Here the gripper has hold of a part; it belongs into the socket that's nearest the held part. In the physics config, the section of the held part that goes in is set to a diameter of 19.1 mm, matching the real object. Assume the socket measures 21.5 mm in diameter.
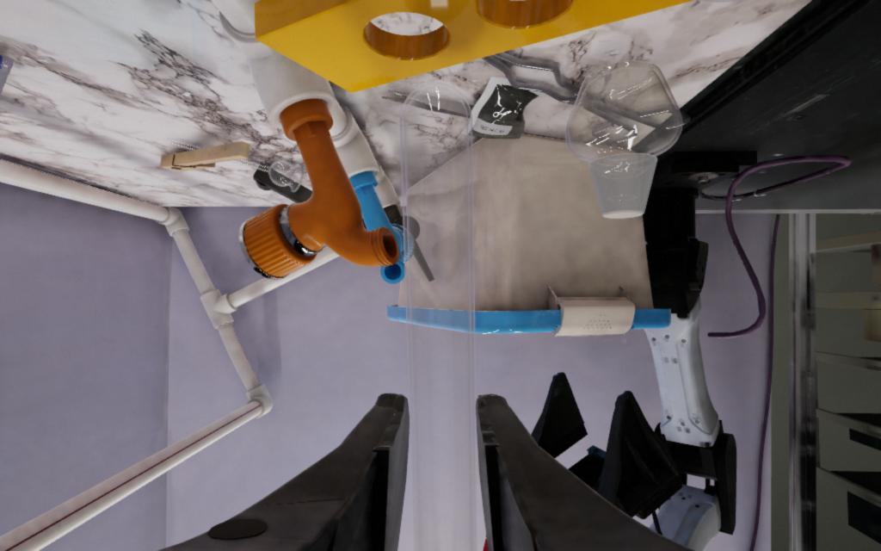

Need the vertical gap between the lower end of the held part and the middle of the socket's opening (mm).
9.6 mm
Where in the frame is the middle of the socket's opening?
[406, 38]
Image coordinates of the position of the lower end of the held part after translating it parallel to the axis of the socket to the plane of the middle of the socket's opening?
[435, 48]
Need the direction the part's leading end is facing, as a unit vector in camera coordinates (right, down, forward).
[-0.02, -0.99, -0.14]
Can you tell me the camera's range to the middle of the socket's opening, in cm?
13.9 cm
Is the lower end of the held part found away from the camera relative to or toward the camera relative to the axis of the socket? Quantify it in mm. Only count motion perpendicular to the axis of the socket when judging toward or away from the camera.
Away, 4.7 mm
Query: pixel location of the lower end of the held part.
[435, 83]
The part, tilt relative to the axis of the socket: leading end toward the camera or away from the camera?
Toward
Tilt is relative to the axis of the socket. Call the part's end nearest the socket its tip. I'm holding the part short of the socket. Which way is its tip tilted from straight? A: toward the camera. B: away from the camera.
A
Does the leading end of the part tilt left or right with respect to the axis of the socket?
Left
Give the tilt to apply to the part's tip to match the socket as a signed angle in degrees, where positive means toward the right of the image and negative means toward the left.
+2°
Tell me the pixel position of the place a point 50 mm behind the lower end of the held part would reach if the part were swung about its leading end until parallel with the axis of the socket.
[434, 270]
